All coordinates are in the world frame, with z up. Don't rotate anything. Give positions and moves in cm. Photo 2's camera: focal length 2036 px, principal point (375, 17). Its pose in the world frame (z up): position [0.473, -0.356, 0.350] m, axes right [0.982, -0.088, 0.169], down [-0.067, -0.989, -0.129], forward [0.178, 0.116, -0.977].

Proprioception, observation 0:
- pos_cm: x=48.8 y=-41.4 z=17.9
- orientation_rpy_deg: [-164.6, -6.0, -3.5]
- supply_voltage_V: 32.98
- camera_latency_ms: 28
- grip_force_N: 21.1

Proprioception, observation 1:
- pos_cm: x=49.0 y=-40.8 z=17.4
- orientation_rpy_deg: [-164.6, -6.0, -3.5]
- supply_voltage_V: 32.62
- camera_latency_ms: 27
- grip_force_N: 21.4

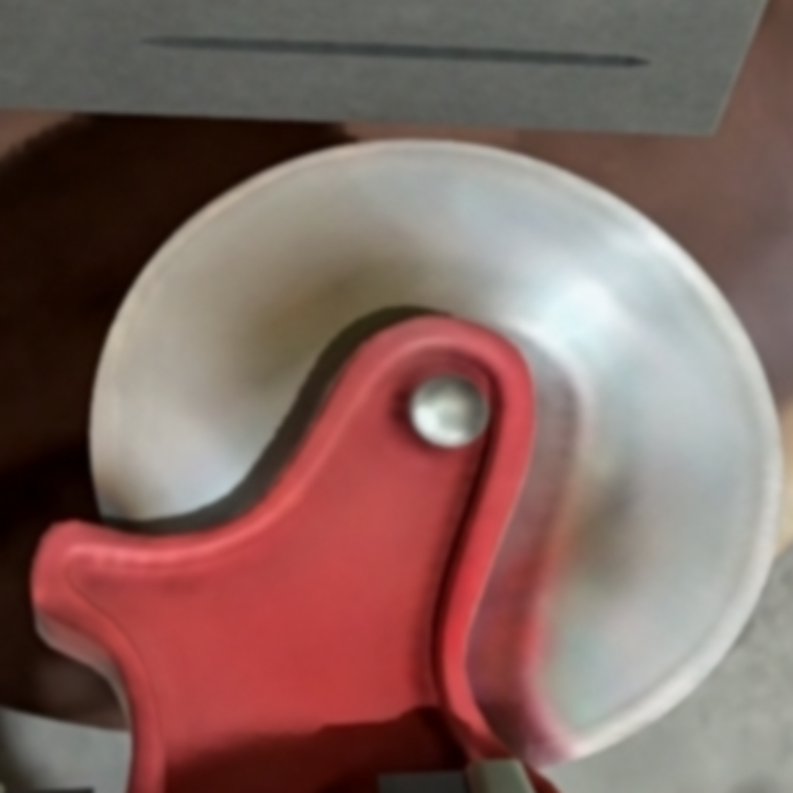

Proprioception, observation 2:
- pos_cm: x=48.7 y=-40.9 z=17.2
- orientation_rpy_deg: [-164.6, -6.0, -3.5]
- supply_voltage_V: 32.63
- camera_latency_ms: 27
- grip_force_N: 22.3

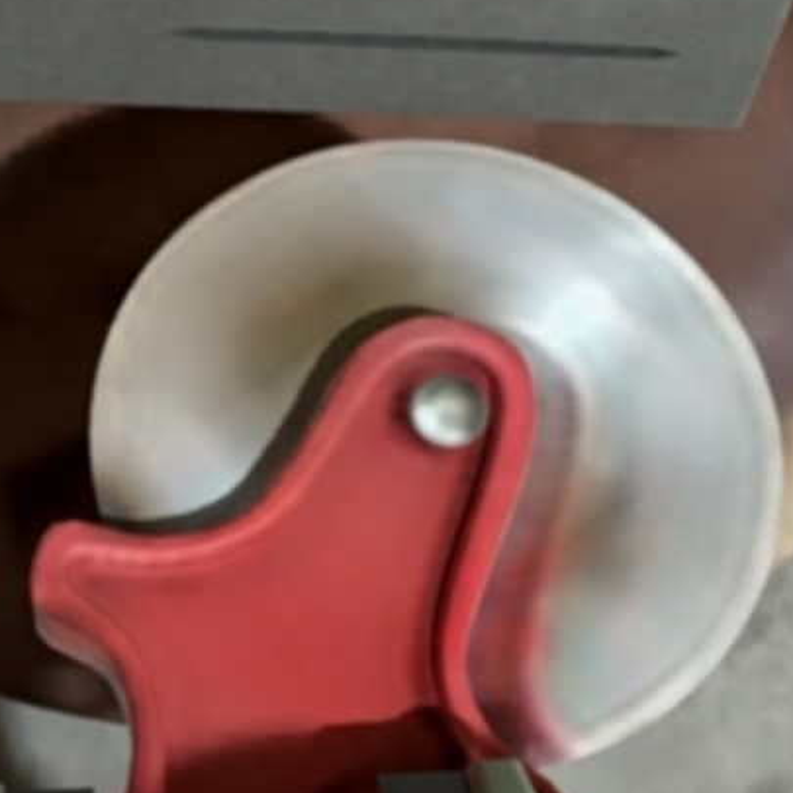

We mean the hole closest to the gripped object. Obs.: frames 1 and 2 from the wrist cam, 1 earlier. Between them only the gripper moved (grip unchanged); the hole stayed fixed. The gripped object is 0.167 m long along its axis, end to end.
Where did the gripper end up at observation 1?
x=49.0 y=-40.8 z=17.4

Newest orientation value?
[-164.6, -6.0, -3.5]
